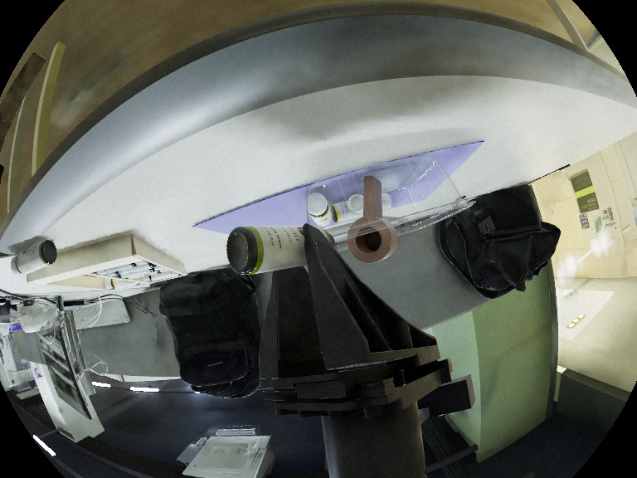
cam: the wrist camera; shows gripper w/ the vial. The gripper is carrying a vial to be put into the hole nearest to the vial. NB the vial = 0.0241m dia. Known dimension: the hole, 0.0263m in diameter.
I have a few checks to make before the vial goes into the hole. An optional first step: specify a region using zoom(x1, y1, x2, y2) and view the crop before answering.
zoom(190, 120, 400, 330)
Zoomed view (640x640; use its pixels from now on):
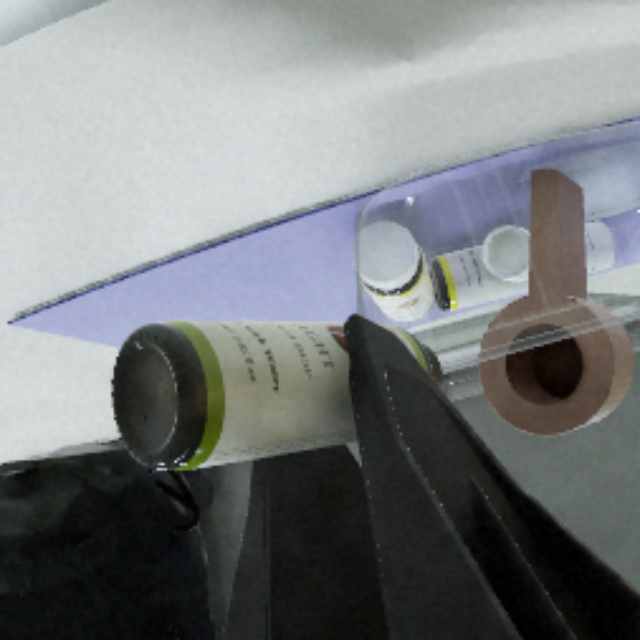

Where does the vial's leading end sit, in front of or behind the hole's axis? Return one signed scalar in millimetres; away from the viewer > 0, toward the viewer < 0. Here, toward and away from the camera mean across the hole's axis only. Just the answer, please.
4.5

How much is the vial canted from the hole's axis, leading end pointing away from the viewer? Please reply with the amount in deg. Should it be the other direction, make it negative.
-7

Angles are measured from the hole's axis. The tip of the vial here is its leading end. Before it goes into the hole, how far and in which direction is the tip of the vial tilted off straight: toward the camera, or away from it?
7° toward the camera
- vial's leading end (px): [412, 377]
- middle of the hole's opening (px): [543, 364]
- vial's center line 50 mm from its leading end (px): [241, 390]
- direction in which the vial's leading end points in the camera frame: [0.61, -0.03, 0.79]
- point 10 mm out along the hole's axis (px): [533, 365]

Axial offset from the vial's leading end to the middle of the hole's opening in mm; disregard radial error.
Unclear at this size: roughly 63 to 87 mm. A closer look would help.
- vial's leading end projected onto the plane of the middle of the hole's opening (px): [530, 366]
